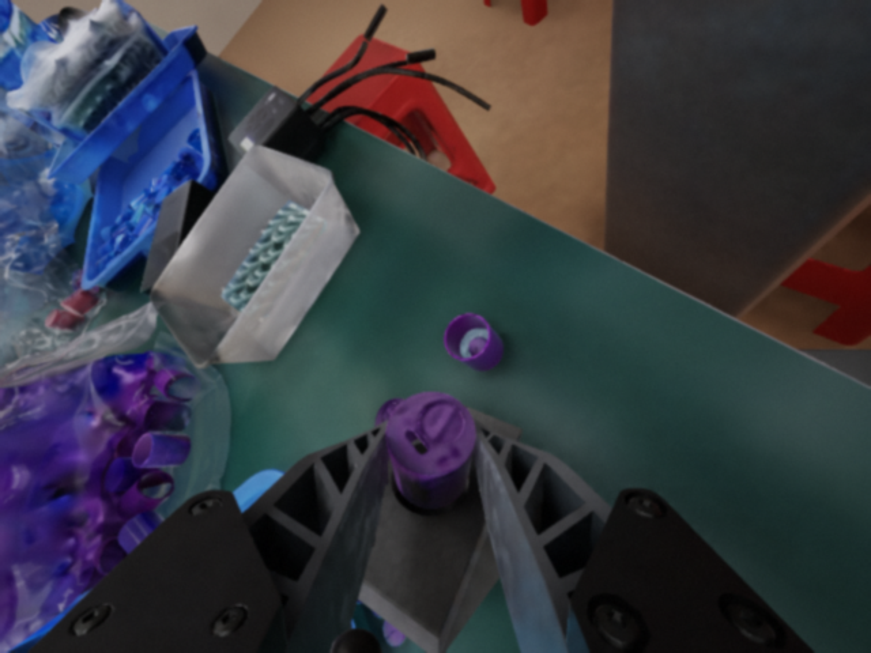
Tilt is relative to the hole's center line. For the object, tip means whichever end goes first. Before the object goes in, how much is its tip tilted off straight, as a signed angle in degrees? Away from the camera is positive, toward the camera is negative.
+11°

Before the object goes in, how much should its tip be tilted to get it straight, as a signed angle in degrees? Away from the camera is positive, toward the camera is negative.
-11°

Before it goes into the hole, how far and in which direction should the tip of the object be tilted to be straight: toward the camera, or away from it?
11° toward the camera
